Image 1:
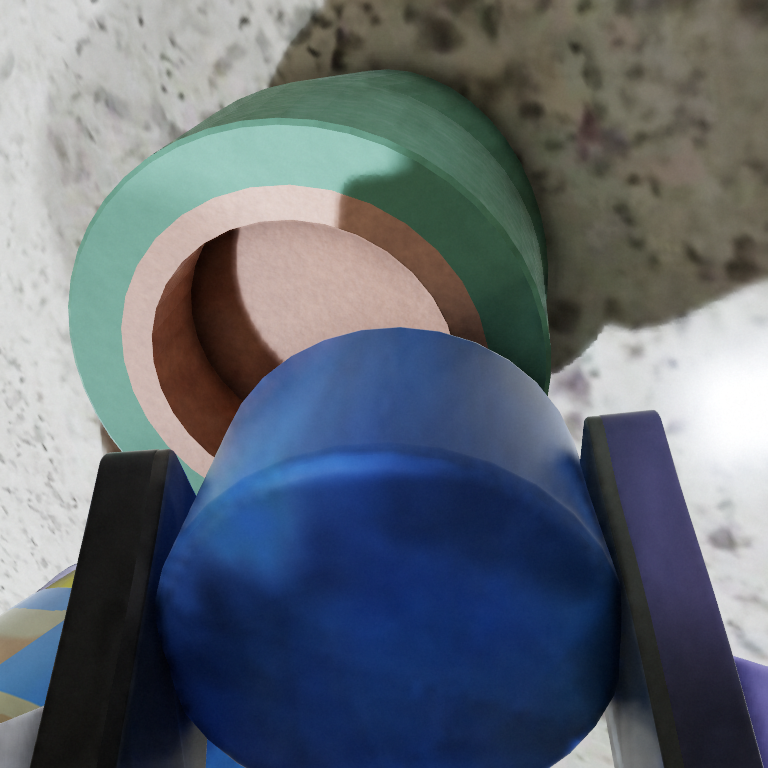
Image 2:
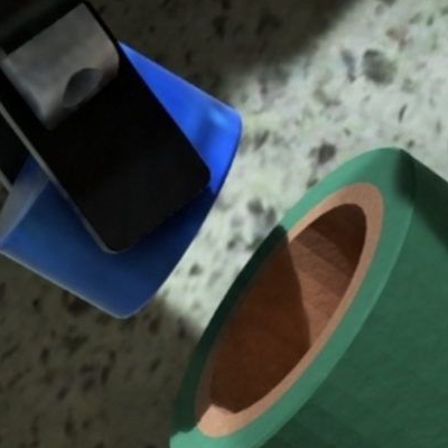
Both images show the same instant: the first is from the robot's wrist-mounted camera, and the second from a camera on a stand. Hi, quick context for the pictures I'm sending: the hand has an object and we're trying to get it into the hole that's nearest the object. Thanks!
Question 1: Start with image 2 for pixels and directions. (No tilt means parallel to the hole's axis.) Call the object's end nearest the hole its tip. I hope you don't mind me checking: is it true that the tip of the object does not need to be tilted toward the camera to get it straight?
Yes
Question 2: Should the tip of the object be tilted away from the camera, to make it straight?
Yes
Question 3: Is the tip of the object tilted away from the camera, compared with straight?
No
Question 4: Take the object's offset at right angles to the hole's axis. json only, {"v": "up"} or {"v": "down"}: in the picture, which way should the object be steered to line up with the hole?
{"v": "down"}
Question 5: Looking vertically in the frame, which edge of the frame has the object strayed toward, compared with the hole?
The top edge
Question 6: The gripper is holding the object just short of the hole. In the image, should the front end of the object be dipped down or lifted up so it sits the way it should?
down
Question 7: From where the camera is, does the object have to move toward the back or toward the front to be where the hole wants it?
front
